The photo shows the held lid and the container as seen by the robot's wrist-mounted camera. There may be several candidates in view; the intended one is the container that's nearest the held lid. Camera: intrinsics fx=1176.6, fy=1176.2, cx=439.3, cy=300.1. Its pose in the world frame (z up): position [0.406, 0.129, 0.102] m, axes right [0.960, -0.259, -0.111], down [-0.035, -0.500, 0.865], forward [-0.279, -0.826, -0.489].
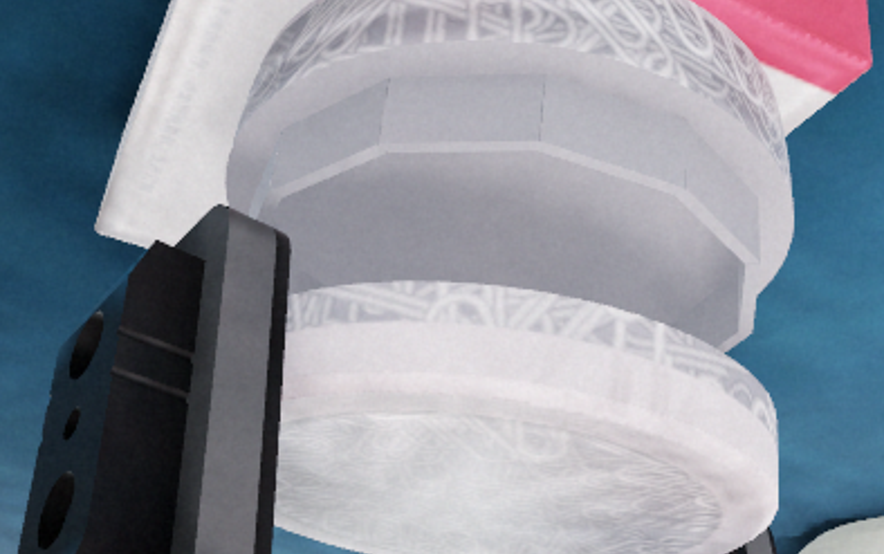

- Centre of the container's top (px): (496, 297)
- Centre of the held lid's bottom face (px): (481, 415)
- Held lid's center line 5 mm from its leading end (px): (476, 458)
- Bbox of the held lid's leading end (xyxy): [198, 282, 775, 504]
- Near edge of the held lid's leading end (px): (494, 285)
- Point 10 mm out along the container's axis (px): (488, 380)
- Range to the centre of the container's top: 12.7 cm
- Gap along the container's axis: 1.05 cm
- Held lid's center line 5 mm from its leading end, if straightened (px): (477, 458)
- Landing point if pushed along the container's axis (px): (490, 331)

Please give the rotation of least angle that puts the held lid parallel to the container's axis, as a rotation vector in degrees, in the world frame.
[-3, 1, 0]

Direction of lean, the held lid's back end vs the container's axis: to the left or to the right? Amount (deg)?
0°

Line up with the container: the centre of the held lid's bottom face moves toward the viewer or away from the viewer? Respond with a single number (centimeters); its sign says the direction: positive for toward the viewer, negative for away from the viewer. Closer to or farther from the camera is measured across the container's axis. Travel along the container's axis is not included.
0.81

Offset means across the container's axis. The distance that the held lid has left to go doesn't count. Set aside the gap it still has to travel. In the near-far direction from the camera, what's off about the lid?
It's too far from the camera.

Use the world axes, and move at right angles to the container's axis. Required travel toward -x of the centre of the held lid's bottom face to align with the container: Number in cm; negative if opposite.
-0.25

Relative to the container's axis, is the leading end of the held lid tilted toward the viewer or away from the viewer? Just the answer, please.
Toward

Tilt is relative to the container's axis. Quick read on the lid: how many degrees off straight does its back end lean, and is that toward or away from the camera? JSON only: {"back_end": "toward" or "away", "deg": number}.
{"back_end": "away", "deg": 3}

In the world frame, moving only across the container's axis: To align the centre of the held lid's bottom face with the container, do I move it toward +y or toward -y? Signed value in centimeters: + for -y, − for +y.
-0.77

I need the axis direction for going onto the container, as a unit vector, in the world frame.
[0.00, 0.00, -1.00]

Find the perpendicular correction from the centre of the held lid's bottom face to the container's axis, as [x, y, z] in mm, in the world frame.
[2.5, 7.7, 0.0]
